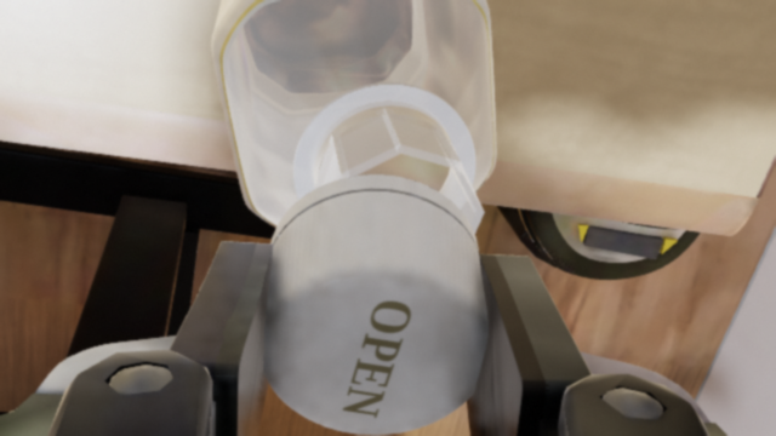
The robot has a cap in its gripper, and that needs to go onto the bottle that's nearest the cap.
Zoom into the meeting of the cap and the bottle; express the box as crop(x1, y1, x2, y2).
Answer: crop(180, 36, 580, 436)
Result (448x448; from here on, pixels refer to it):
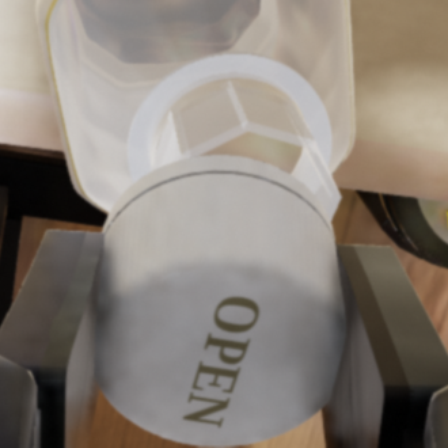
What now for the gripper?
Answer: Swing the cap's back end 8° right and 4° closer to the camera, pivoting on its leading end. Shift the cap 6.1 mm right and 1.1 mm closer to the camera. Then guide it straight on.
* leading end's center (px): (217,254)
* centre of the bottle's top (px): (250,207)
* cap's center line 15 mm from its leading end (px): (218,329)
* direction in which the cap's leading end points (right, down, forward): [-0.02, -0.55, 0.84]
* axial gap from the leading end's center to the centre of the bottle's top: 7.7 mm
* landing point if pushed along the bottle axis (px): (210,227)
